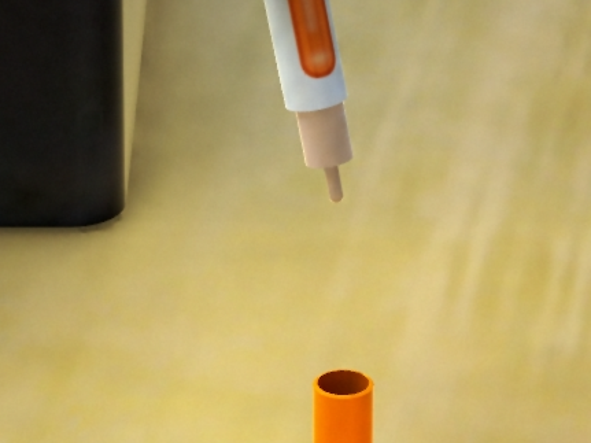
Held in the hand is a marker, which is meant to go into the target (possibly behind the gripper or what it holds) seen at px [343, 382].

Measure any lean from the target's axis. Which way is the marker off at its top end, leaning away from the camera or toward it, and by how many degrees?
Away from the camera, 8°
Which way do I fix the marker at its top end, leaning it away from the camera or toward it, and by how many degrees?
Toward the camera, 8°
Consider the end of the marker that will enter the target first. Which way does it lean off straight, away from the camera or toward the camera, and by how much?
Toward the camera, 8°
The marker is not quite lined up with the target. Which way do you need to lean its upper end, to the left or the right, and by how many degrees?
To the right, 10°
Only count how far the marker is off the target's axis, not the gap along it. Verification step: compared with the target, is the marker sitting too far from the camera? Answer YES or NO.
NO
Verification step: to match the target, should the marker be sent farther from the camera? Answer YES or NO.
YES
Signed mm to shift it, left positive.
-1.2 mm
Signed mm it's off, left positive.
1.2 mm
